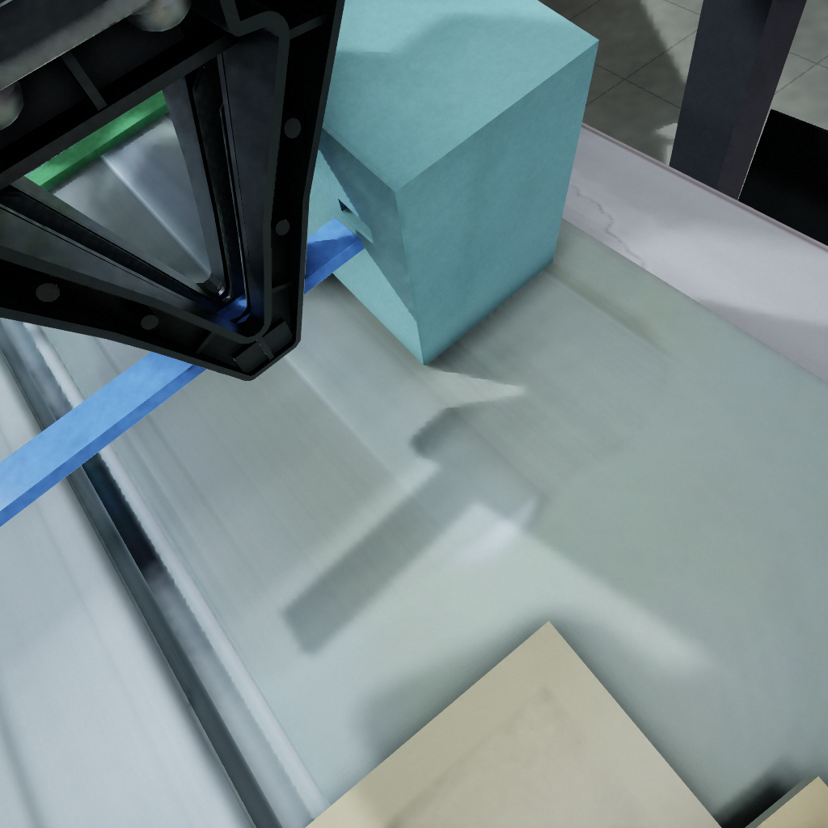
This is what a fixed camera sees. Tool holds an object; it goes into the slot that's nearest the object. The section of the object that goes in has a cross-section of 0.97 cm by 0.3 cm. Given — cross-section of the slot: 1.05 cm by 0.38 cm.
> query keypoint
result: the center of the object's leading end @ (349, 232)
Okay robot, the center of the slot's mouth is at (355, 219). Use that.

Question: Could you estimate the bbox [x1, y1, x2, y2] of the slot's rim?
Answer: [337, 198, 373, 240]
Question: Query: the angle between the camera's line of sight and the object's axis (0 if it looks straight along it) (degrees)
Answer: 73°
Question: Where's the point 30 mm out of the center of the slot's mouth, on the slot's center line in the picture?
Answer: (235, 308)
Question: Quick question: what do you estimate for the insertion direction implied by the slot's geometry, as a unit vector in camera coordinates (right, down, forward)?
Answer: [0.76, -0.63, 0.17]
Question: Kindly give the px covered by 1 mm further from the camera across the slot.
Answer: 1.4
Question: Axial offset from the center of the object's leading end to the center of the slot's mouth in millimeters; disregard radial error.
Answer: 2.0 mm
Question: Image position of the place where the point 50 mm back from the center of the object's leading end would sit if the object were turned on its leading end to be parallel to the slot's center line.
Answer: (146, 384)
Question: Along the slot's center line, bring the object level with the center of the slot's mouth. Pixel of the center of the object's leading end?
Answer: (357, 226)
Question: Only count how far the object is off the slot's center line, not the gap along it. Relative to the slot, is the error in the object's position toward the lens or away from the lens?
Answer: Away from the lens
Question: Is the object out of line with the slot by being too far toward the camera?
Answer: No
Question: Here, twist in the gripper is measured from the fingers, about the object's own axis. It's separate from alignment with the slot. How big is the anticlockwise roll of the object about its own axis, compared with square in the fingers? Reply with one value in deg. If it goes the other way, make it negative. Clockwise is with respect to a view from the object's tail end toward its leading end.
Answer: 0
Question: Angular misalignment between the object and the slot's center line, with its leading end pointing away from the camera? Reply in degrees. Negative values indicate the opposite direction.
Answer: 1
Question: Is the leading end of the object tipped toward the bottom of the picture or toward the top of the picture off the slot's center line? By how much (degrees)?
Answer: 0°
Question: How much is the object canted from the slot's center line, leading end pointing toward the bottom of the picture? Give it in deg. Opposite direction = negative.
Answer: 0
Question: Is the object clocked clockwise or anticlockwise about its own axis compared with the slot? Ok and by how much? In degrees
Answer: anticlockwise, 11°
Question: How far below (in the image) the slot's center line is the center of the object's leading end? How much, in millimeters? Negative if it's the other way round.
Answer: 1.4
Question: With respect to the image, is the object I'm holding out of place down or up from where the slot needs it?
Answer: down
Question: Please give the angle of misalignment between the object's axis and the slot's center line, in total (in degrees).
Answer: 1°
